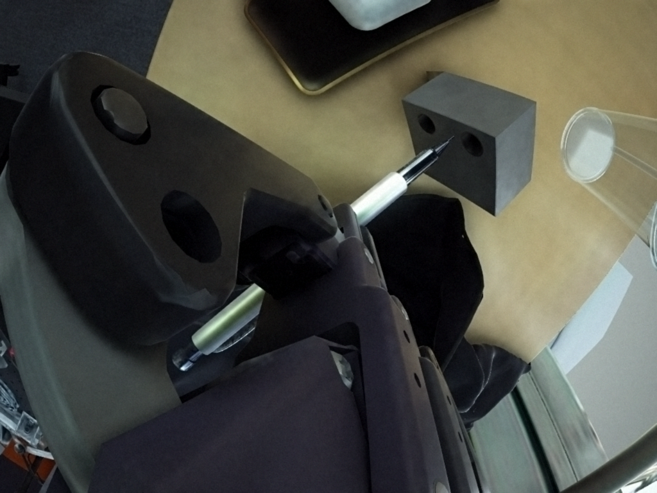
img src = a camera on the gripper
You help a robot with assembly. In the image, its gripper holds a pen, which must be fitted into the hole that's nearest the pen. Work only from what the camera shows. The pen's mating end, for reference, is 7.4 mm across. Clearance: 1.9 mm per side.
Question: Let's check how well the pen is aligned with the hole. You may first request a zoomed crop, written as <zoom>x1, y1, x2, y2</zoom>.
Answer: <zoom>390, 90, 510, 210</zoom>
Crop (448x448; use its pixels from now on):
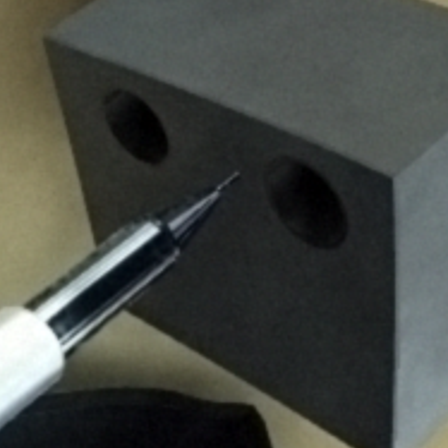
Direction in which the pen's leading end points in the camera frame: [0.76, -0.63, 0.13]
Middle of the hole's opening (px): (305, 202)
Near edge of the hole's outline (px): (328, 185)
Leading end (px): (236, 175)
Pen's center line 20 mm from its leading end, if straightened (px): (123, 265)
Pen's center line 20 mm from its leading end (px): (126, 266)
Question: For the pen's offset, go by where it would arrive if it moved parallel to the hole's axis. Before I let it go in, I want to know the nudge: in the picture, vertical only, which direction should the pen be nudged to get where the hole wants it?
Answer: Down
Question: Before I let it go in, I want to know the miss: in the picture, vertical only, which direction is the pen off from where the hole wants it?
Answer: Up
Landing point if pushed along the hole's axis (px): (249, 166)
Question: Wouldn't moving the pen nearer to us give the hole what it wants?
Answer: Yes
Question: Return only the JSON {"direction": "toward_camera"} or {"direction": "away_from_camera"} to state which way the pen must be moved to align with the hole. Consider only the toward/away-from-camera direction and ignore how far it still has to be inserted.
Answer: {"direction": "toward_camera"}
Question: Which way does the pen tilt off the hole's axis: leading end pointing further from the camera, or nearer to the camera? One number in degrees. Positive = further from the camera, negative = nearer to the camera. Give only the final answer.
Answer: 1
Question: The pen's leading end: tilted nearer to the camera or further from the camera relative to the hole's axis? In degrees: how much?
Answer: 1 degree further
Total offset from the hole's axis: 8.5 mm
